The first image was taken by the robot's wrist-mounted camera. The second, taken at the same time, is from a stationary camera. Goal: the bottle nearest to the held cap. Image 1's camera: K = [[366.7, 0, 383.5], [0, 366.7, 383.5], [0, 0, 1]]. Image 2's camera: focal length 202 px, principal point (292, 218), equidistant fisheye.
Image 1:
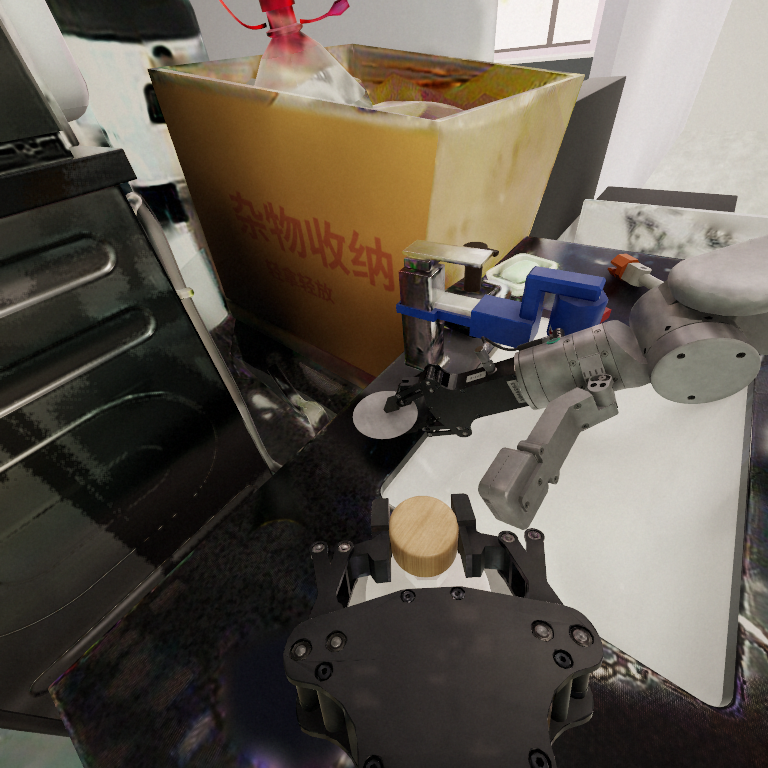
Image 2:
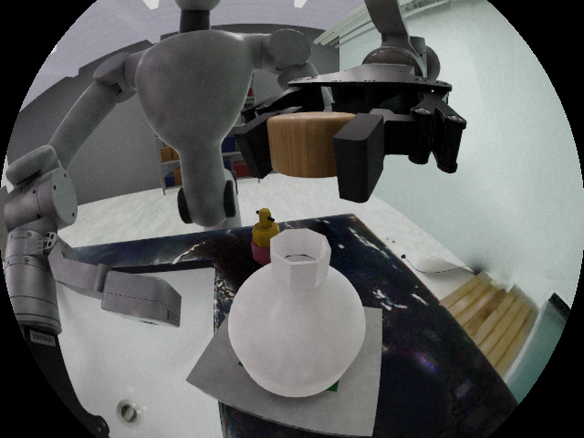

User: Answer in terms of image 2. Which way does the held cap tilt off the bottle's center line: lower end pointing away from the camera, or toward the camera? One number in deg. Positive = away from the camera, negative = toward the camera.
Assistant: 5

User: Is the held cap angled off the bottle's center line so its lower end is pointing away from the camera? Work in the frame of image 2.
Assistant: Yes

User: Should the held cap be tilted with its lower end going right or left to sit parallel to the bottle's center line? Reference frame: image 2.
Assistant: Left

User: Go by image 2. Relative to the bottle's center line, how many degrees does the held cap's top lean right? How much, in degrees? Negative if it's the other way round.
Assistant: -4

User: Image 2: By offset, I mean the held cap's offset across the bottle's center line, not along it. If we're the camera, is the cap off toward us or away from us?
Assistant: away from us

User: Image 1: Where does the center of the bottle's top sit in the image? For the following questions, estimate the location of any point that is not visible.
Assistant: (425, 556)

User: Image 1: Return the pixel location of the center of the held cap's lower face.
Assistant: (423, 544)

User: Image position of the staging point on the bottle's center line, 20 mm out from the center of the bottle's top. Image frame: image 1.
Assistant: (424, 539)

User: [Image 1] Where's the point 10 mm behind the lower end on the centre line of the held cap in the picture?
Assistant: (423, 532)

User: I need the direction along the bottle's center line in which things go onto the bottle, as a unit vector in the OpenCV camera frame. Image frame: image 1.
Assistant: [0.10, 0.73, 0.67]

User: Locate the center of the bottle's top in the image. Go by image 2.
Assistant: (299, 244)

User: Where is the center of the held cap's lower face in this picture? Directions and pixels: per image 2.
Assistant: (315, 162)

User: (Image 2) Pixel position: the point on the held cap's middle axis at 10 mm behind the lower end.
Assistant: (314, 134)

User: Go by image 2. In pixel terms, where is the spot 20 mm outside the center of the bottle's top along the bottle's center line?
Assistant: (300, 196)

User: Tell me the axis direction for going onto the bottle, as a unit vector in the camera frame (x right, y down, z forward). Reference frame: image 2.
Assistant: [0.00, 0.87, 0.48]

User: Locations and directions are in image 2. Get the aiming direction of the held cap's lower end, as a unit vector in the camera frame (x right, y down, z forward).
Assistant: [0.07, 0.83, 0.55]

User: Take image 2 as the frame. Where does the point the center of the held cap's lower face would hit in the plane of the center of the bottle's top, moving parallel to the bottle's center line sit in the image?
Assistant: (311, 237)

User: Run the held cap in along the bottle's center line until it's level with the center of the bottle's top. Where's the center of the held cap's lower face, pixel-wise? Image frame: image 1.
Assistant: (425, 570)
